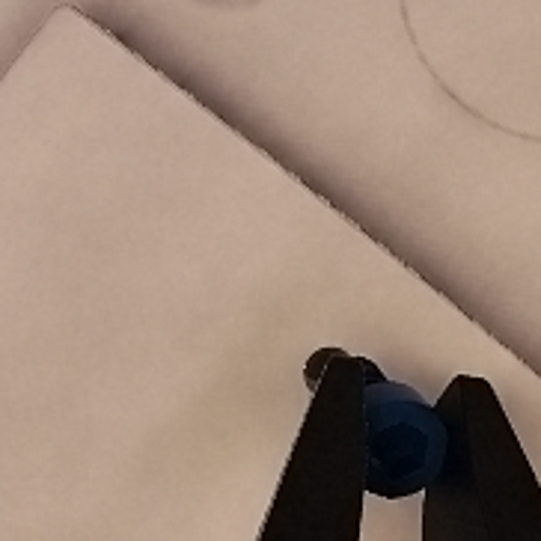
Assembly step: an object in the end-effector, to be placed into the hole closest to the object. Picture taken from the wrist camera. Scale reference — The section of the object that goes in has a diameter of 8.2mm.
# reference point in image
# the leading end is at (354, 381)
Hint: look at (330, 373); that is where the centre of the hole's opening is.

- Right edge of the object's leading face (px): (381, 379)
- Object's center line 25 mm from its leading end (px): (393, 442)
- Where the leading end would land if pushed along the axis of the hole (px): (338, 357)
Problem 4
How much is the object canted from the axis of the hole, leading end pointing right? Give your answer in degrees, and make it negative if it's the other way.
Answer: -3
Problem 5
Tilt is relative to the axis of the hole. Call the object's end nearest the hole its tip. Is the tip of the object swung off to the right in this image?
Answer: No.
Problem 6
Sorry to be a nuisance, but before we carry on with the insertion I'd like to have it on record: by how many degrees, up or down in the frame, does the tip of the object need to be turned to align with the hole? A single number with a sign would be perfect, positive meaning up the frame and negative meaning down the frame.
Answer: -5°
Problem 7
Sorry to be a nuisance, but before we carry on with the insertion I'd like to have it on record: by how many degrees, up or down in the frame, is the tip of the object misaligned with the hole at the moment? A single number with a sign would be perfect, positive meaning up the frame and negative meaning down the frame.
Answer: +5°
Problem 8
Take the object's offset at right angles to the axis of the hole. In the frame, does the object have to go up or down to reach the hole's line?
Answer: It has to go down in the frame.
